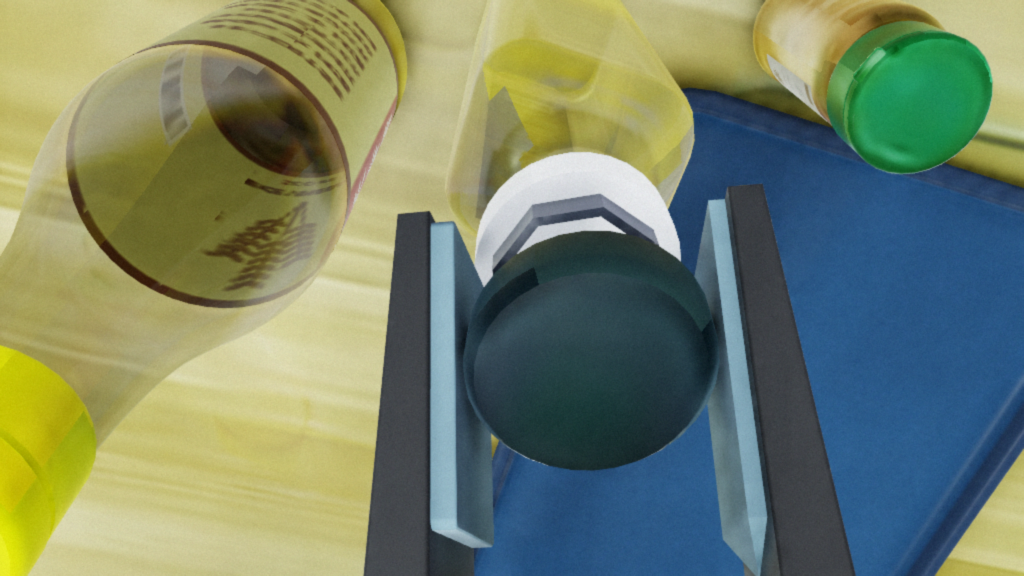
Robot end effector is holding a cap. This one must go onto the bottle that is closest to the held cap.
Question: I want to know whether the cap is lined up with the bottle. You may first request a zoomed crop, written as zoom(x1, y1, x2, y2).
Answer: zoom(270, 90, 750, 570)
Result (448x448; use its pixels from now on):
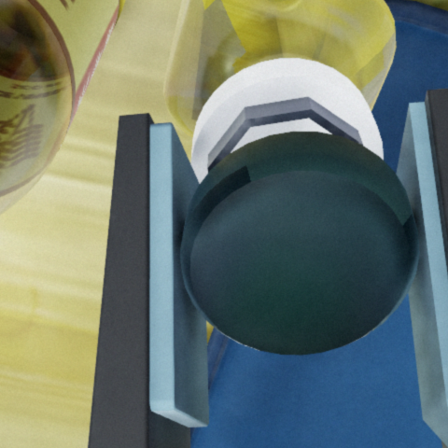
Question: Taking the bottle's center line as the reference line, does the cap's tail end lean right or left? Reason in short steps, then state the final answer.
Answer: Leading end at [297, 234]
10 mm back along its center line: [298, 272]
If it were straight, that would be at [303, 272]
The difference has a component of 4.6 px left
At about 7.73 px/mm, that's 4.6 / 7.73 = 0.6 mm
Its tail end leans asin(0.6 / 10) = 3° that way, so its leading end points right
Answer: left
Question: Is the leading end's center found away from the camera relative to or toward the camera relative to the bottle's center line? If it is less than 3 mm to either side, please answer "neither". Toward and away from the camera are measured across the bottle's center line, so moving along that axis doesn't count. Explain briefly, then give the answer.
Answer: Leading end at [297, 234], bottle at [289, 185]
Gap along the axis ≈ 19.0 mm
Pushed straight on, it lands at [288, 174]
Its miss has a component of 10.6 px toward the camera
Scale that way ≈ 5.51 px/mm
Offset = 10.6 / 5.51 = 1.9 mm
Answer: neither
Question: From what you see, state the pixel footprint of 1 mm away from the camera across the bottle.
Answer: 5.5
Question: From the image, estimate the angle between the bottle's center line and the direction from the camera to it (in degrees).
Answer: 27 deg
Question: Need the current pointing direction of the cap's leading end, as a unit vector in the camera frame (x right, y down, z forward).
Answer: [0.07, -0.45, 0.89]
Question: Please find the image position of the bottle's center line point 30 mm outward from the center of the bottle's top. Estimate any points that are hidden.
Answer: [304, 289]
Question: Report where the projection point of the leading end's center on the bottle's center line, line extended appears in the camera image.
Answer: [297, 245]
